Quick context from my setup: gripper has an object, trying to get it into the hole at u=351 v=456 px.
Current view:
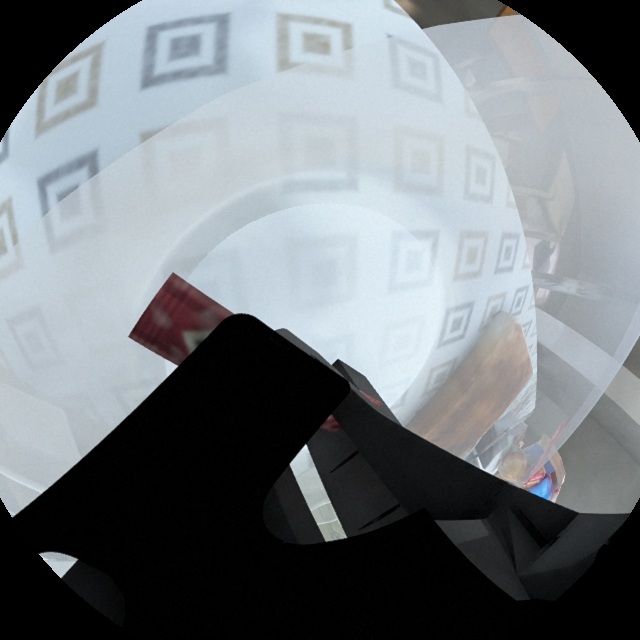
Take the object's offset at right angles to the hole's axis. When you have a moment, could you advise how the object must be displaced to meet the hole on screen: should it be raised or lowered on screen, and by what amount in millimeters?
Lowered, 16.4 mm
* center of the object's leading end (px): (357, 419)
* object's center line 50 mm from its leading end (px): (261, 375)
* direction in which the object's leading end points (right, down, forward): [0.66, 0.51, 0.55]
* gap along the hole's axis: 4.7 mm
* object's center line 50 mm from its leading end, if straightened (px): (262, 376)
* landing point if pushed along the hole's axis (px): (363, 421)
